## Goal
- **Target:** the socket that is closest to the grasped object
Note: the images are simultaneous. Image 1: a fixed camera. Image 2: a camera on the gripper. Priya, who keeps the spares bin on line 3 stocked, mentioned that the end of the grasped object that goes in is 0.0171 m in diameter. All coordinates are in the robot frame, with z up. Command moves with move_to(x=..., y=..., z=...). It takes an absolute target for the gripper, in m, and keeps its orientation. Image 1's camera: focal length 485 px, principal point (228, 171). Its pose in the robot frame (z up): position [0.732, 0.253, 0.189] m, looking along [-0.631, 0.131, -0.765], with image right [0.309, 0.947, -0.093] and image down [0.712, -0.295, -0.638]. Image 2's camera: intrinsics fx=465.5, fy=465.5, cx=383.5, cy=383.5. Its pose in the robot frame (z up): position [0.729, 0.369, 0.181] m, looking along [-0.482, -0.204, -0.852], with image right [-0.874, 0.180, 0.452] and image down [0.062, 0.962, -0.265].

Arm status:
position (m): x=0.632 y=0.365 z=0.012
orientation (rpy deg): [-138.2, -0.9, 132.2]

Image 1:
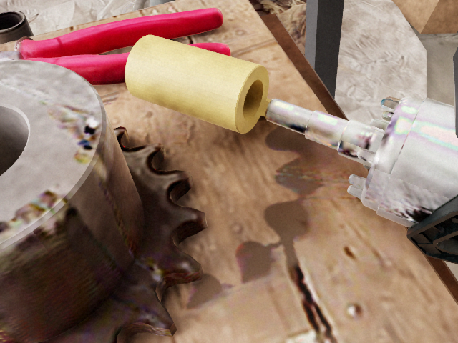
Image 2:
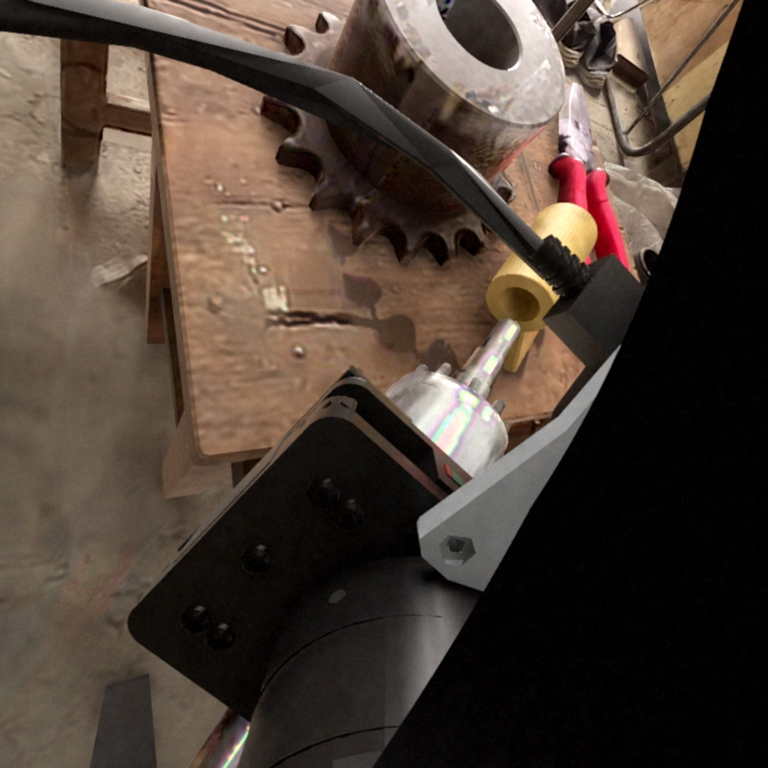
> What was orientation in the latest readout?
[-138.2, -0.9, 132.2]
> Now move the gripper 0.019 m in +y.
move_to(x=0.632, y=0.384, z=0.012)
